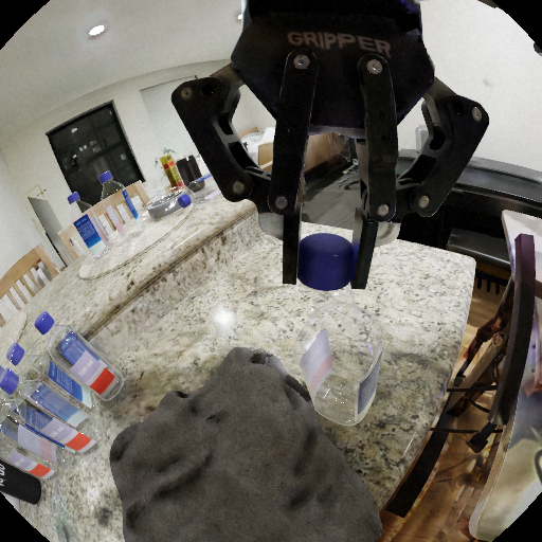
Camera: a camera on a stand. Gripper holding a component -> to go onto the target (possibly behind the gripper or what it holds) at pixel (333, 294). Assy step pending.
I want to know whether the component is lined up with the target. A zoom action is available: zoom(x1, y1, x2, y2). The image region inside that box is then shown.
zoom(260, 210, 390, 340)
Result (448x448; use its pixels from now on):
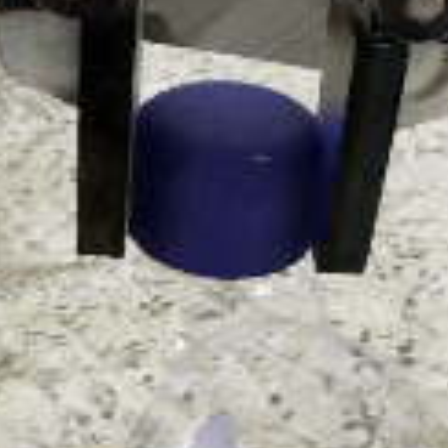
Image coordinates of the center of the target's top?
(252, 291)
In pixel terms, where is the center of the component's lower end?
(220, 222)
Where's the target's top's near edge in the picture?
(261, 347)
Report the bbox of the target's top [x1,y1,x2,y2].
[179, 242, 326, 347]
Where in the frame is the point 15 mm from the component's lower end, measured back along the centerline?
(228, 141)
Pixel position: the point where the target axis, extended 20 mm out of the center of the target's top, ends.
(239, 200)
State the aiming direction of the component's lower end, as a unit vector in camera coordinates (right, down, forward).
[0.04, 0.83, 0.55]
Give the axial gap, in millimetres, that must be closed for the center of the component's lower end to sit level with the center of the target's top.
14 mm
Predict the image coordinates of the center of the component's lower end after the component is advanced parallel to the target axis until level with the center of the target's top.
(231, 283)
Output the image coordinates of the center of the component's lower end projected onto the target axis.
(243, 230)
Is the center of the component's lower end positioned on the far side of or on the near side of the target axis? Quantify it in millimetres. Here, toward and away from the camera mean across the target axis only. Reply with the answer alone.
far side, 3 mm
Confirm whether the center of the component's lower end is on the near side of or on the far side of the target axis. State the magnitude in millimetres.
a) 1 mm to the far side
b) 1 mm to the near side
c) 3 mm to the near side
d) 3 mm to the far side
d
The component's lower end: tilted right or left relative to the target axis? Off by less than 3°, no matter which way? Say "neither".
left
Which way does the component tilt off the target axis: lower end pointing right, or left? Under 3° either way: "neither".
left
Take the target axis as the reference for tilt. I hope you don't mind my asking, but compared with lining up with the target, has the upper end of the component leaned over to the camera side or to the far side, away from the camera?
Far side
